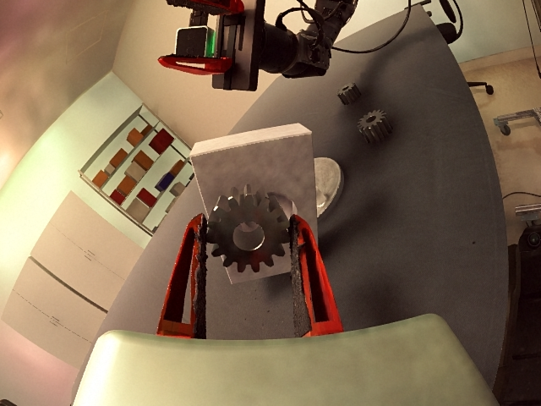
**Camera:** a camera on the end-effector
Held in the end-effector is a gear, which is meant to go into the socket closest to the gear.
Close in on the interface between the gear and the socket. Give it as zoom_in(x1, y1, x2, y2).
zoom_in(160, 140, 340, 320)
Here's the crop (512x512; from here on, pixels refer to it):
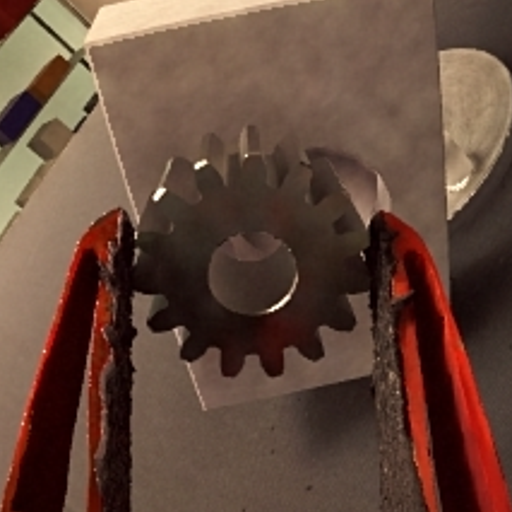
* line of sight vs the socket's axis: 34°
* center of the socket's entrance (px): (311, 222)
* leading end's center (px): (249, 226)

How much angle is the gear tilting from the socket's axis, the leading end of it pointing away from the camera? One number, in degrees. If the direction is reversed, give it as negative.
+15
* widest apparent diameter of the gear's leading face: 204 px
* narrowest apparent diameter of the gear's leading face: 194 px

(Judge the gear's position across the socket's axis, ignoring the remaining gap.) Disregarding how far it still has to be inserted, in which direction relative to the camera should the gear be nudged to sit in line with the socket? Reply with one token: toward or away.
away

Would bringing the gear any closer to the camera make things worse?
Yes
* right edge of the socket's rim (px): (390, 202)
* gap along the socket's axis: 38.2 mm
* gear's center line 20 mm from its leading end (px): (251, 263)
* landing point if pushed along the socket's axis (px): (236, 144)
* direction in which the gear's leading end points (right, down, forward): [-0.11, -0.26, 0.96]

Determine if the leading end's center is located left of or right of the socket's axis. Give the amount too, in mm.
left, 14.4 mm

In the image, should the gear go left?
No
